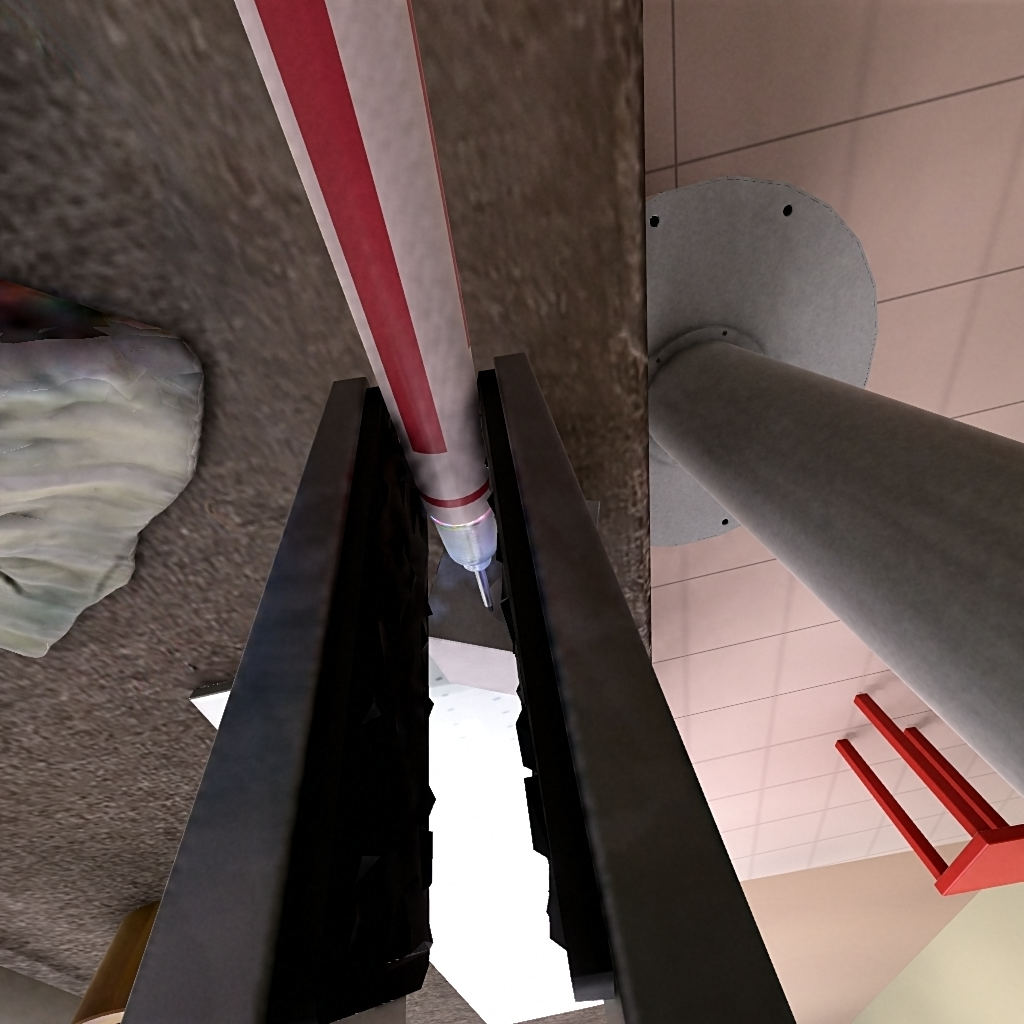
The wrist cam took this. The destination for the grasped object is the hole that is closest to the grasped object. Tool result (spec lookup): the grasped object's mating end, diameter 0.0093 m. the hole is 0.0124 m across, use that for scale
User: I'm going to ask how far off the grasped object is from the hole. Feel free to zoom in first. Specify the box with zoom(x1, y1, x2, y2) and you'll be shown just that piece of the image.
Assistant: zoom(350, 490, 590, 730)
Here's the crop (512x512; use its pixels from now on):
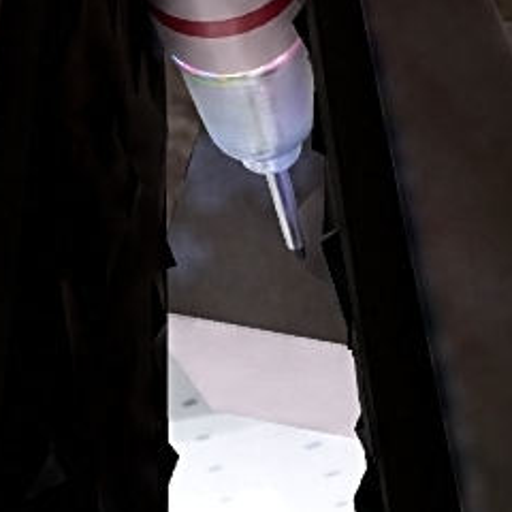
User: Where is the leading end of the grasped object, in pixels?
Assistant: (300, 256)
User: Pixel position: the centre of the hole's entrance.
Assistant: (352, 231)
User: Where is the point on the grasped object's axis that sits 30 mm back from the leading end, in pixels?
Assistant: (249, 70)
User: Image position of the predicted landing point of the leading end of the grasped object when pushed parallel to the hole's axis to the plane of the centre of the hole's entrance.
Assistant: (304, 275)
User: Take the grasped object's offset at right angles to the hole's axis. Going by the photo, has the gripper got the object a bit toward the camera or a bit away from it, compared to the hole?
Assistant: A bit toward the camera, 3.9 mm.
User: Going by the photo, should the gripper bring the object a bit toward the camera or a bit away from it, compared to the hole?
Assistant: A bit away from the camera, 3.9 mm.
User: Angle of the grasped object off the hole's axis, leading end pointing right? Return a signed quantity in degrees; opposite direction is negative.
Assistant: 1.4
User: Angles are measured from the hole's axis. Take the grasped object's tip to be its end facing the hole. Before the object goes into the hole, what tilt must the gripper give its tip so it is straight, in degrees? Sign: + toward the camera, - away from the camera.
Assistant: -6.4°
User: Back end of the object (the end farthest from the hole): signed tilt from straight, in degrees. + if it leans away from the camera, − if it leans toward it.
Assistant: 6.4°
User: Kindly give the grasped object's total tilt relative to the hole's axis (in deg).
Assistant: 6.5 degrees
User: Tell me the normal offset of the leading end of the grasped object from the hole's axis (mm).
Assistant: 6.9 mm
